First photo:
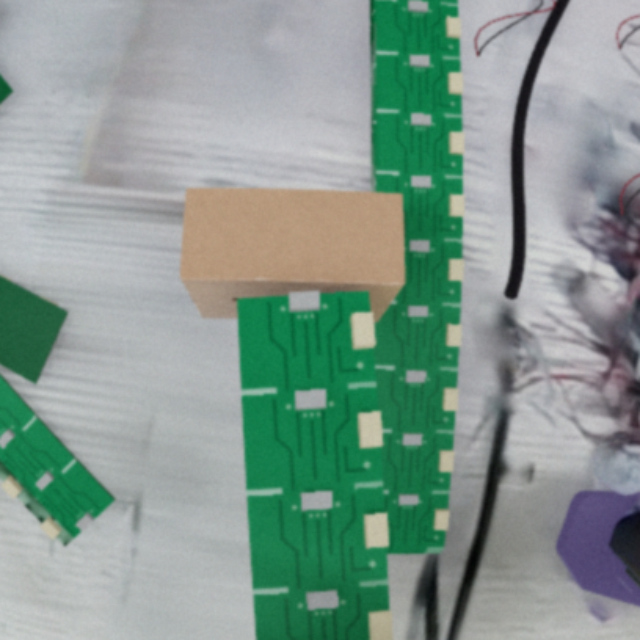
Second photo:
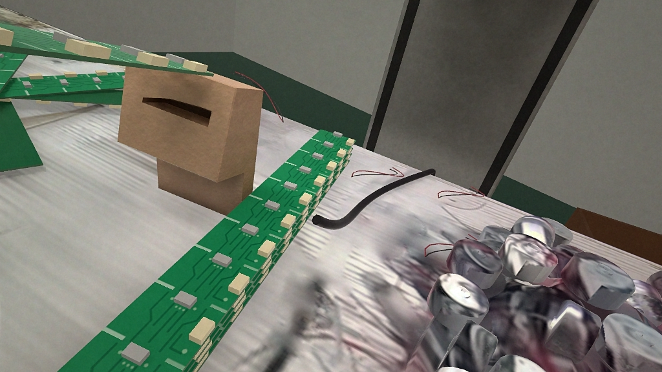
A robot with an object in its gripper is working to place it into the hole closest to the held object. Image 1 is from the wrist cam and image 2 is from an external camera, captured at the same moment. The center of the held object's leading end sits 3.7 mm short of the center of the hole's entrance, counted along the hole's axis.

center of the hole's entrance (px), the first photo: [295, 298]
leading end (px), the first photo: [303, 293]
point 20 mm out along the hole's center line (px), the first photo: [294, 374]
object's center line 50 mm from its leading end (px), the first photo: [317, 513]
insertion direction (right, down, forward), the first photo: [0.02, -0.99, 0.11]
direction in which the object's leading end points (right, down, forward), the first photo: [-0.06, -0.99, 0.12]
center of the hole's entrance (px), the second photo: [175, 106]
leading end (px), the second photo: [179, 61]
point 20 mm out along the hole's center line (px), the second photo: [138, 106]
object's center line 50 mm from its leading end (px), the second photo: [61, 40]
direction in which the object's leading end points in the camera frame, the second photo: [0.18, -0.24, 0.95]
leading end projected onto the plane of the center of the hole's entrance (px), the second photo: [185, 62]
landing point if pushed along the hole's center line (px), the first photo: [303, 277]
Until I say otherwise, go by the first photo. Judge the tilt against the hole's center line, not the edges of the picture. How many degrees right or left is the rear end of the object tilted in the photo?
5° right.
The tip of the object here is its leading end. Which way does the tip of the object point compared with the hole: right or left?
Left
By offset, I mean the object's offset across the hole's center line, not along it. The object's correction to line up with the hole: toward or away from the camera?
Away
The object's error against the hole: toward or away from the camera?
Toward
